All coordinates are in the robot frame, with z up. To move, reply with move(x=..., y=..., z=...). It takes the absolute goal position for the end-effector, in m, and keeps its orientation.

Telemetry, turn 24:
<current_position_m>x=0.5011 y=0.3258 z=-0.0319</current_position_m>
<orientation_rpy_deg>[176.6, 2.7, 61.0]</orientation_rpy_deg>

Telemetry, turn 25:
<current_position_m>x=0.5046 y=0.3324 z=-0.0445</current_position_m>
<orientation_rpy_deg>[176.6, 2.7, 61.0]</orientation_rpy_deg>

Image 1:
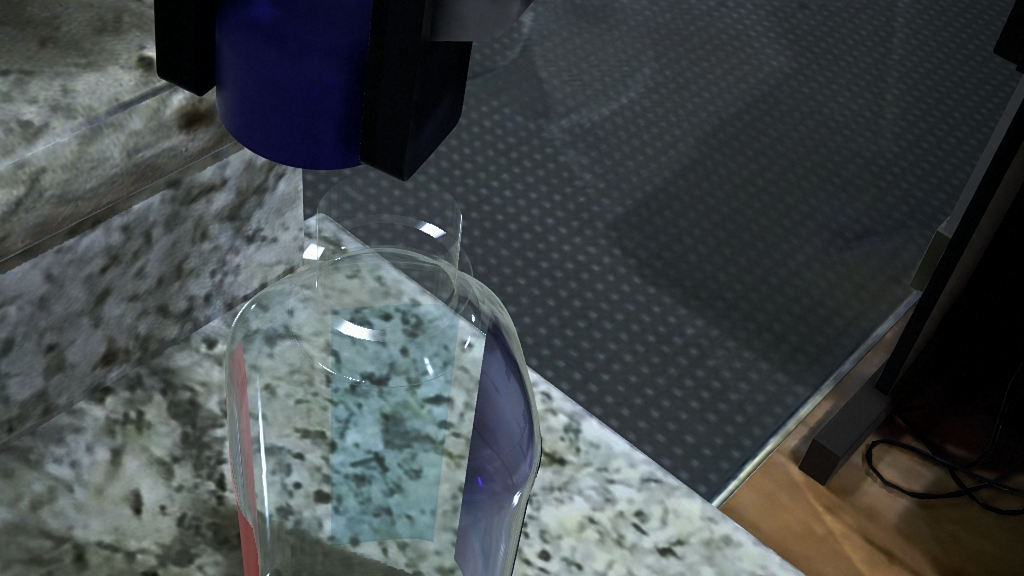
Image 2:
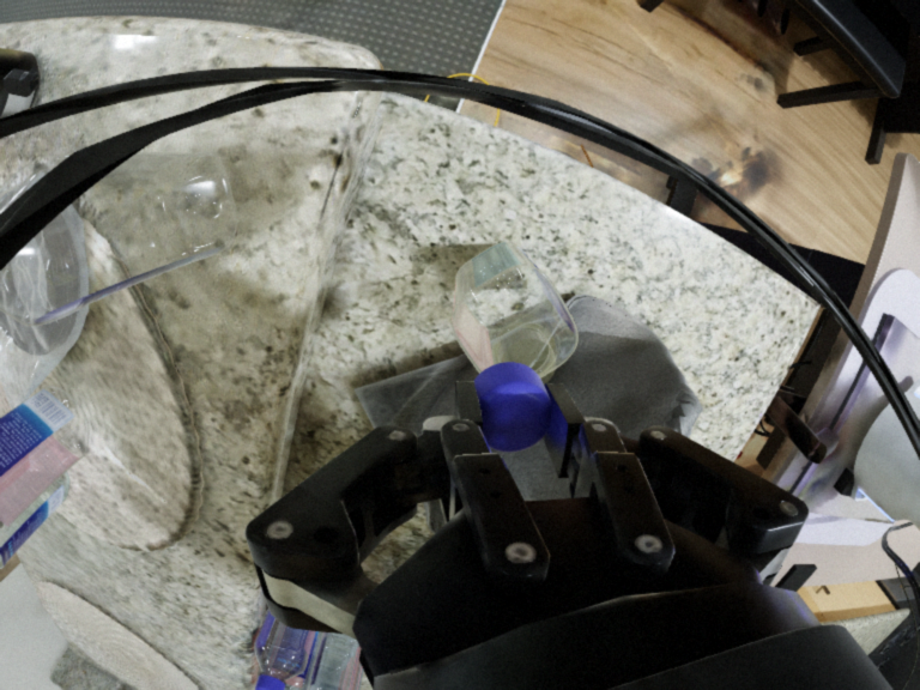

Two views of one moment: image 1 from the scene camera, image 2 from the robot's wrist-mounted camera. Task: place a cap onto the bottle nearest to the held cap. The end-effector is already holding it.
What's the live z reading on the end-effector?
-0.0445 m
